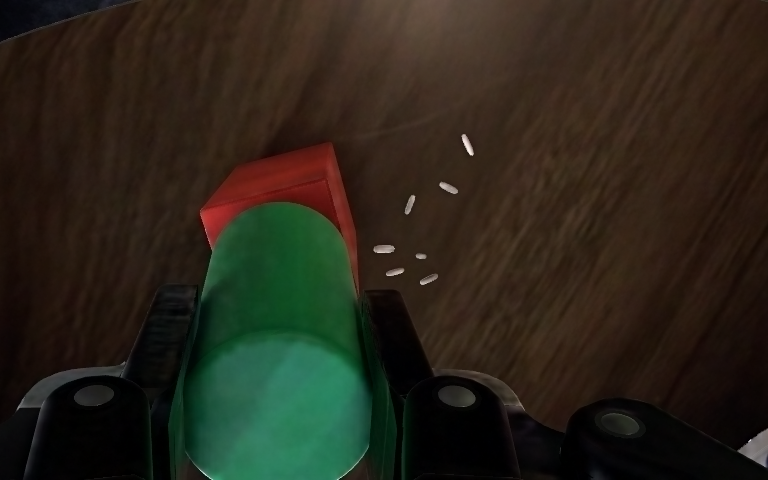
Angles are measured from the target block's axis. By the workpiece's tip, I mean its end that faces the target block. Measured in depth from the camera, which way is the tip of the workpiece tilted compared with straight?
Toward the camera

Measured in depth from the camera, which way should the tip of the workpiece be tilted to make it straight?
Away from the camera

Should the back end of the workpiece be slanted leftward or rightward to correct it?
It should be slanted leftward.

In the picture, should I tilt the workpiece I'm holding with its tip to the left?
No
